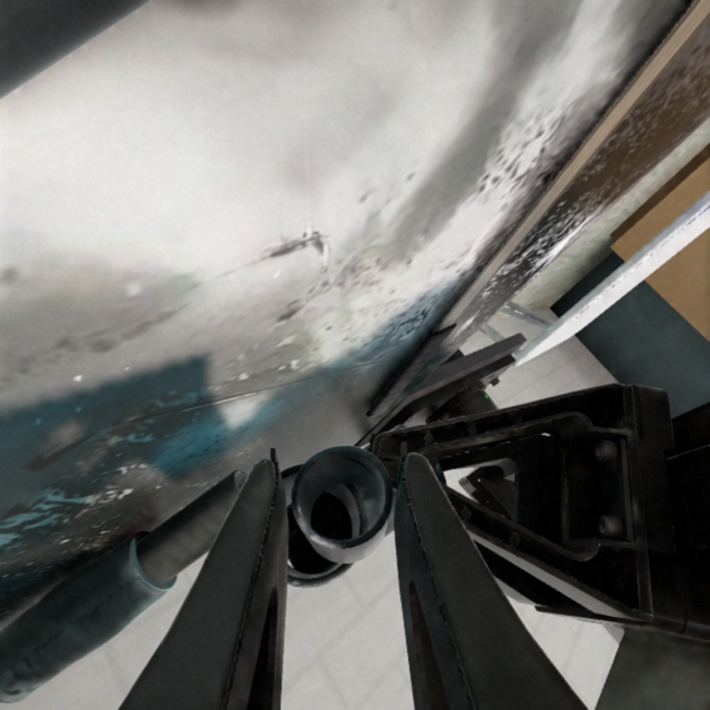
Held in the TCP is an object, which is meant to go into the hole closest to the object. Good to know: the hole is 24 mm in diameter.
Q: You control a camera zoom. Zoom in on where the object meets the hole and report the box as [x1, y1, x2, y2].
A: [210, 340, 520, 650]
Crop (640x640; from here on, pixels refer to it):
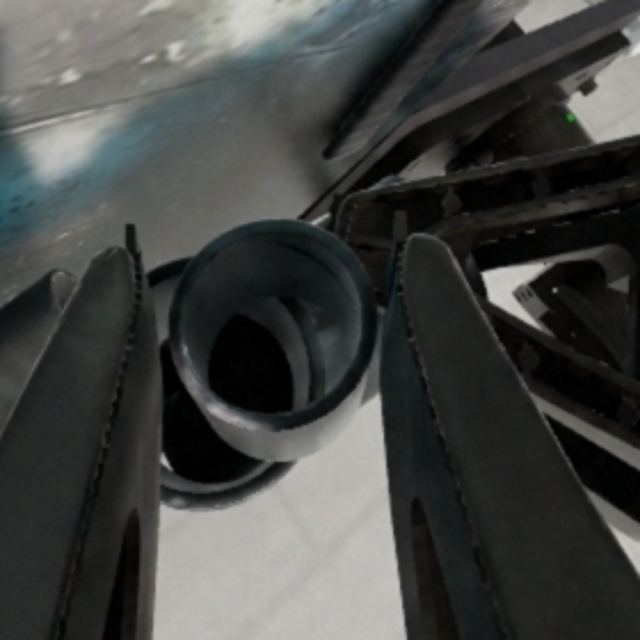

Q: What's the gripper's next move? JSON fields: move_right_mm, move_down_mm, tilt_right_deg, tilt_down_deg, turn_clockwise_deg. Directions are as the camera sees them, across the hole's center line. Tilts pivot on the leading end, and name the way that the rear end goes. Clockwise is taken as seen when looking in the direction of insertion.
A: {"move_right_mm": -8.5, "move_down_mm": 0.4, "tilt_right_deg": 5, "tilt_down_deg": 6, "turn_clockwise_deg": 0}
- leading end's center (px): (280, 369)
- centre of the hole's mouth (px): (205, 376)
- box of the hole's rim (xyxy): [98, 269, 310, 492]
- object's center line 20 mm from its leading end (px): (273, 327)
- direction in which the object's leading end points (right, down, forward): [0.01, 0.51, 0.86]
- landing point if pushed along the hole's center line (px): (279, 372)
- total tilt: 7°
